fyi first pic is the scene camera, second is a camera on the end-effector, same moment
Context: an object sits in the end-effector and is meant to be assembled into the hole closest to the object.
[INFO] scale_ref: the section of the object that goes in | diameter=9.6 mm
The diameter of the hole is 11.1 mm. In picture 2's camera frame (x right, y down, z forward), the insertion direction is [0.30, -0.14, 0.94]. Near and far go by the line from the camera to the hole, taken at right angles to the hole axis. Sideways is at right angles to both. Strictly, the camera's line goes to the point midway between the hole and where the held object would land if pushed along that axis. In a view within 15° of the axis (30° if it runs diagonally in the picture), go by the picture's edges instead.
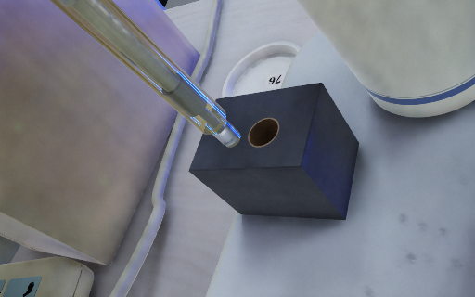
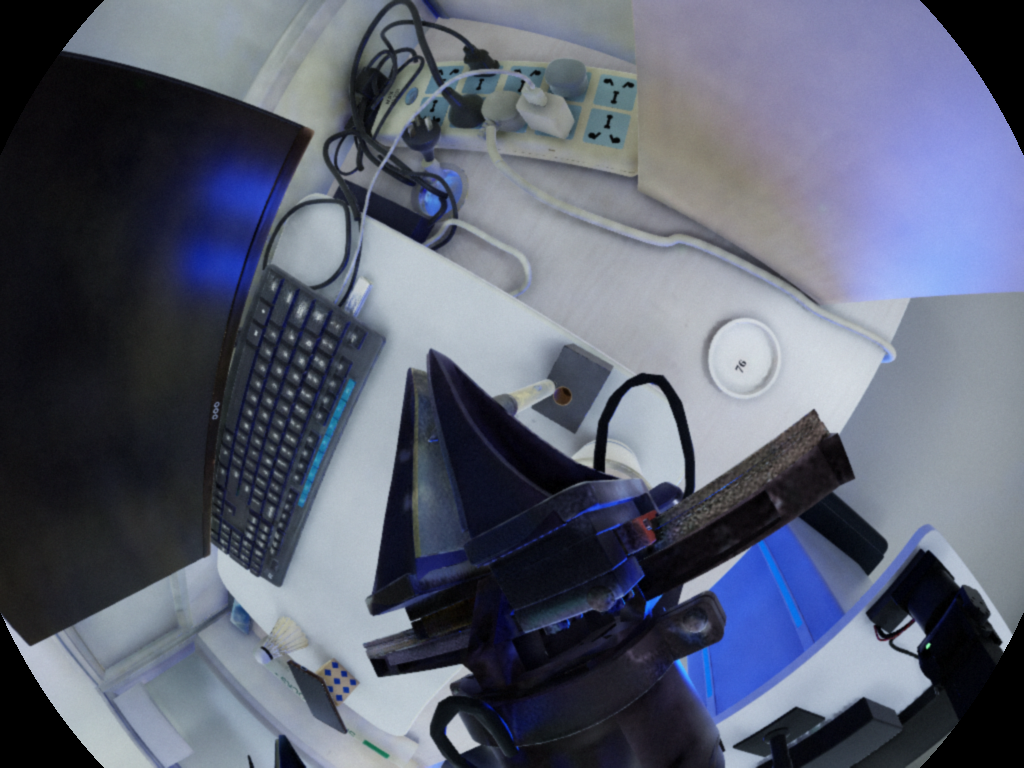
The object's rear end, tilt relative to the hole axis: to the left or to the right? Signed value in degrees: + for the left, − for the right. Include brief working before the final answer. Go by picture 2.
Leading end at [552, 385]
50 mm back along its center line: [526, 396]
If it were straight, that would be at [531, 400]
The difference has a component of 4.5 px to the left
At about 2.0 px/mm, that's 4.5 / 2.0 = 2.2 mm
Its rear end leans asin(2.2 / 50) = 3° that way, so its leading end points to the right
Final answer: 3

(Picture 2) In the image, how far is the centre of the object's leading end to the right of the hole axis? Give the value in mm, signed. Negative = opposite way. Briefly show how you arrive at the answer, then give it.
Leading end at [552, 385], hole at [562, 396]
Gap along the axis ≈ 8.5 mm
Pushed straight in, it lands at [554, 383]
Its miss has a component of 8.0 px to the left
Scale that way ≈ 1.56 px/mm
Offset = 8.0 / 1.56 = 5.1 mm
Final answer: -5.1

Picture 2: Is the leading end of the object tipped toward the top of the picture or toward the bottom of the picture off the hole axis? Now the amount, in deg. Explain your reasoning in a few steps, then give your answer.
Leading end at [552, 385]
50 mm back along its center line: [526, 396]
If it were straight, that would be at [531, 400]
The difference has a component of 2.9 px toward the top of the picture
At about 2.03 px/mm, that's 2.9 / 2.03 = 1.4 mm
Its rear end leans asin(1.4 / 50) = 2° that way, so its leading end points toward the bottom of the picture
Final answer: 2° down

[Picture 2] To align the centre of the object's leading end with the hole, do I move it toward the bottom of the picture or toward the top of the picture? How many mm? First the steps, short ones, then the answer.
Leading end at [552, 385], hole at [562, 396]
Gap along the axis ≈ 8.5 mm
Pushed straight in, it lands at [554, 383]
Its miss has a component of 12.1 px toward the top of the picture
Scale that way ≈ 1.57 px/mm
Offset = 12.1 / 1.57 = 7.7 mm
Final answer: 7.7 mm down
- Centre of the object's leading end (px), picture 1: [232, 139]
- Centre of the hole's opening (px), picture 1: [263, 132]
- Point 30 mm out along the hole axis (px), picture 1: [214, 74]
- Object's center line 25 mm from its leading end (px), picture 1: [184, 95]
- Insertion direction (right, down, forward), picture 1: [0.52, 0.53, 0.67]
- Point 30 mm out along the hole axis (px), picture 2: [553, 405]
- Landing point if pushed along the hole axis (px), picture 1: [246, 153]

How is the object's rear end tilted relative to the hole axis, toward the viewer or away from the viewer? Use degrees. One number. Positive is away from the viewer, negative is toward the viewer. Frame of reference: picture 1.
-2
